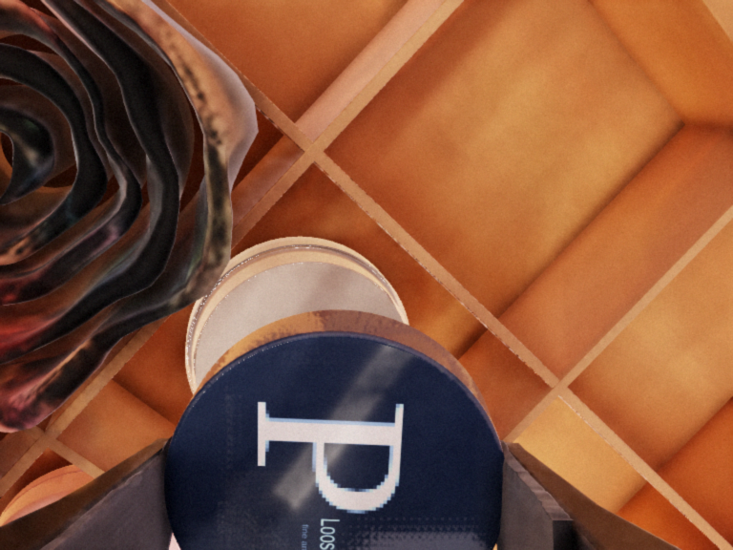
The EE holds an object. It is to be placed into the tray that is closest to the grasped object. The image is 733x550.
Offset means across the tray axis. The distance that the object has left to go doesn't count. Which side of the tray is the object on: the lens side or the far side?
the far side
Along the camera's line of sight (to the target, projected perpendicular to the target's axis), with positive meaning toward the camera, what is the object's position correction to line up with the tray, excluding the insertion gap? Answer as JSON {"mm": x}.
{"mm": 1.5}
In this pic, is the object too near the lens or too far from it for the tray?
Too far
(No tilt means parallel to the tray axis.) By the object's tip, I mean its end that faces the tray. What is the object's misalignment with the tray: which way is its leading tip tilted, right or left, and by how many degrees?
Right, 11 degrees
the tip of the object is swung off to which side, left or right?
right
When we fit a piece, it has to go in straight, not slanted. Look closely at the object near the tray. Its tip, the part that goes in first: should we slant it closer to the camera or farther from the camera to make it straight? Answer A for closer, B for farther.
A
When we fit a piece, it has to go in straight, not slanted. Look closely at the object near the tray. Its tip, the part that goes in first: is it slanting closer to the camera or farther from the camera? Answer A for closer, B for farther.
B
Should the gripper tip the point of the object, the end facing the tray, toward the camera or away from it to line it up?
Toward the camera
